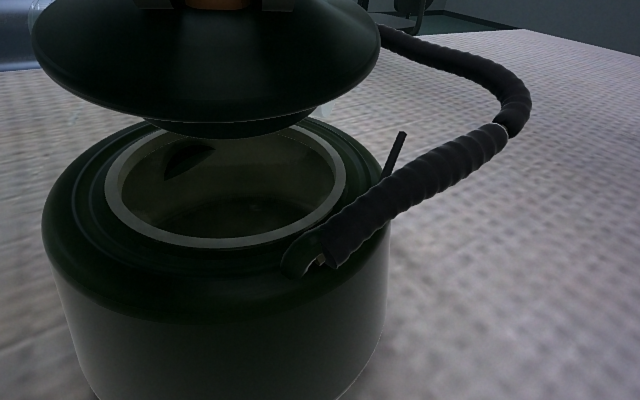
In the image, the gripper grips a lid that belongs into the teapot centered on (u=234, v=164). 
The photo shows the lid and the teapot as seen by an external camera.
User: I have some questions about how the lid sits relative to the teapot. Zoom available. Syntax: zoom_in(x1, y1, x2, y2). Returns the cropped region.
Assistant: zoom_in(80, 0, 460, 380)
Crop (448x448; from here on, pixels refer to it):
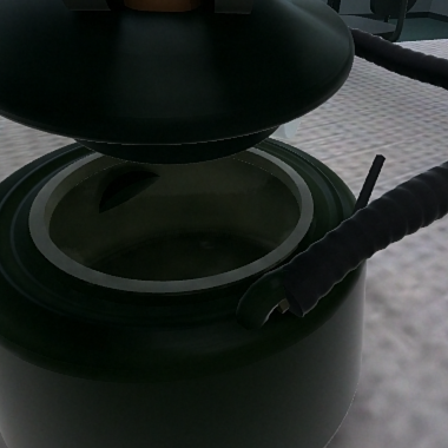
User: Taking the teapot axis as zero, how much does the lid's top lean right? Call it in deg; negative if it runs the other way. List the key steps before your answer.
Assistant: Bottom at (177, 94)
10 mm back along its center line: (170, 39)
If it were straight, that would be at (172, 35)
The difference has a component of 2.3 px left
At about 6.12 px/mm, that's 2.3 / 6.12 = 0.4 mm
Its top leans asin(0.4 / 10) = 2° that way, so its bottom points right
Final answer: -2
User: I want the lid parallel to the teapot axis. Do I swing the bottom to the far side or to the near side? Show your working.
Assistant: If it were straight, the lid would be seen about 71° from end-on
It's seen about 61° from end-on
Its top leans 71 - 61 = 10° to the near side, so its bottom points to the far side
Final answer: Near side
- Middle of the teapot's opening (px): (181, 193)
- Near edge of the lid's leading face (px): (185, 165)
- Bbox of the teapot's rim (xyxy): [45, 140, 302, 280]
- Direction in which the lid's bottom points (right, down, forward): [-0.09, 0.66, 0.75]
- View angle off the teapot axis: 57°
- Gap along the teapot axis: 21.8 mm
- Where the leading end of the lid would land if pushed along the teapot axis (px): (186, 193)
